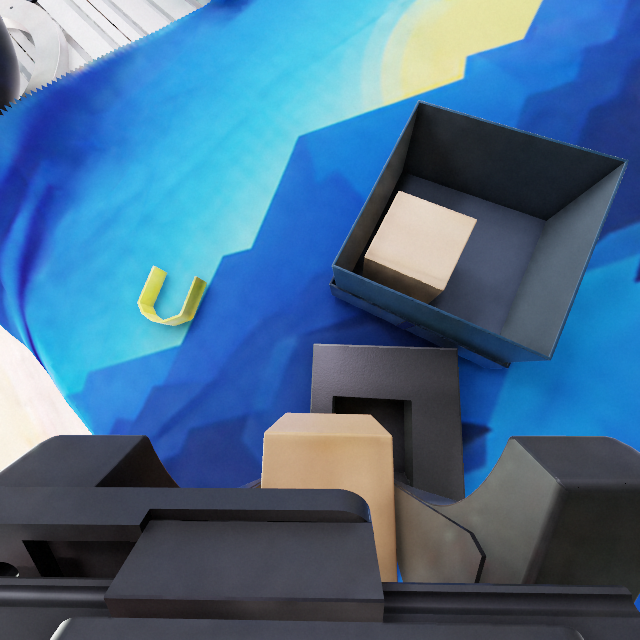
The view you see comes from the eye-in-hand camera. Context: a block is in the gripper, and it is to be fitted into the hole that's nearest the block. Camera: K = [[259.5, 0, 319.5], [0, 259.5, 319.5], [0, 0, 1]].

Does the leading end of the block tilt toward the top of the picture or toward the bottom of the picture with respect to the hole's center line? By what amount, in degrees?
Down, 1.0 deg

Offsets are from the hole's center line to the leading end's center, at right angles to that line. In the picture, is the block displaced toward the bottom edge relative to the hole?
Yes

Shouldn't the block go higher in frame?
Yes

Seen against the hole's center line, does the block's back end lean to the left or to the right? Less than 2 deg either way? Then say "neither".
Right

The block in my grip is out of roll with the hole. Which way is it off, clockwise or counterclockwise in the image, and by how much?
Counterclockwise, by 1.6°.
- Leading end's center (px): (327, 461)
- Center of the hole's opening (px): (371, 440)
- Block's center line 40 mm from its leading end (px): (327, 487)
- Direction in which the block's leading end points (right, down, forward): [0.03, 0.20, 0.98]
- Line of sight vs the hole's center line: 14.5 deg

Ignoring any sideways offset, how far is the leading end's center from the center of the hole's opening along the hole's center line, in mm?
Hard to tell when looking along the axis: about 23 to 46 mm. A side view would settle it.
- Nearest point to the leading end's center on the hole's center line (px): (374, 453)
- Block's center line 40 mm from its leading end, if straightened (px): (320, 488)
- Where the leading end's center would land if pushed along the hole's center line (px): (331, 447)
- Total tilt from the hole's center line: 4.9 deg
